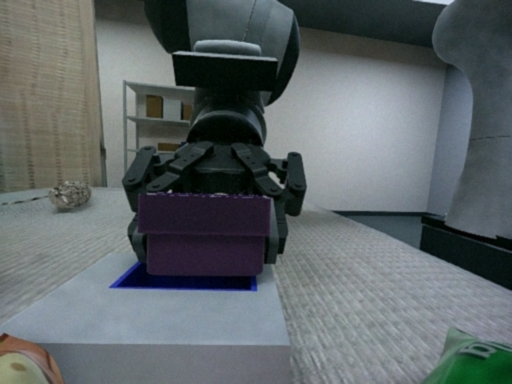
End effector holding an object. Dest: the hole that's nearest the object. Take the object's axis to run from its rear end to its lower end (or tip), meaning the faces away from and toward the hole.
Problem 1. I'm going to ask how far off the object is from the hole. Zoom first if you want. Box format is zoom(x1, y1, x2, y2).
zoom(40, 100, 320, 380)
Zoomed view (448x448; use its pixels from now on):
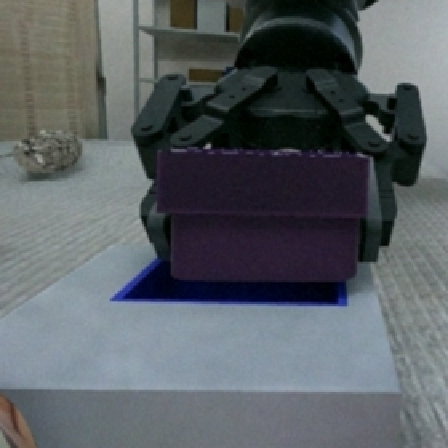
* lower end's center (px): [268, 265]
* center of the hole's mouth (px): [243, 275]
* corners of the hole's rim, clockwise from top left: [121, 298], [169, 253], [336, 258], [338, 303]
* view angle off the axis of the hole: 64°
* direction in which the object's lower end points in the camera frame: [-0.03, 1.00, 0.02]
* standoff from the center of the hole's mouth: 4.1 mm
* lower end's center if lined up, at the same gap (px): [244, 264]
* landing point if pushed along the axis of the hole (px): [268, 277]
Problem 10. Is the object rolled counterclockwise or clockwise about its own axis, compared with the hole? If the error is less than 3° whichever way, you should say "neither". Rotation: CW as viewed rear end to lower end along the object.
neither
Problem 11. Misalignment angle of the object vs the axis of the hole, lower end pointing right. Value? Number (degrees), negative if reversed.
0
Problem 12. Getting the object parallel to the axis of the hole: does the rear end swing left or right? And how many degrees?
0°
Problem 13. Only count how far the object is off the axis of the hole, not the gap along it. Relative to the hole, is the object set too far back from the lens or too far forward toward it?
Too far forward toward the lens, 2.0 mm.
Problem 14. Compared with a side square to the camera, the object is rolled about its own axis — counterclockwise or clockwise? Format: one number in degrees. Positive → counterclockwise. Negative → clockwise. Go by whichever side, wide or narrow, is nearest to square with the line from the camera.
-7
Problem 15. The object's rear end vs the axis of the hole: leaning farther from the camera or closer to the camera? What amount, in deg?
6° farther
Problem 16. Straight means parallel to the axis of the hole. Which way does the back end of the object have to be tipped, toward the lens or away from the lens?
Toward the lens
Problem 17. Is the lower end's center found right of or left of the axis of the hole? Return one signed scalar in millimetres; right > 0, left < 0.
8.3
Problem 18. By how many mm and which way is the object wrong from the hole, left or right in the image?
8.3 mm right
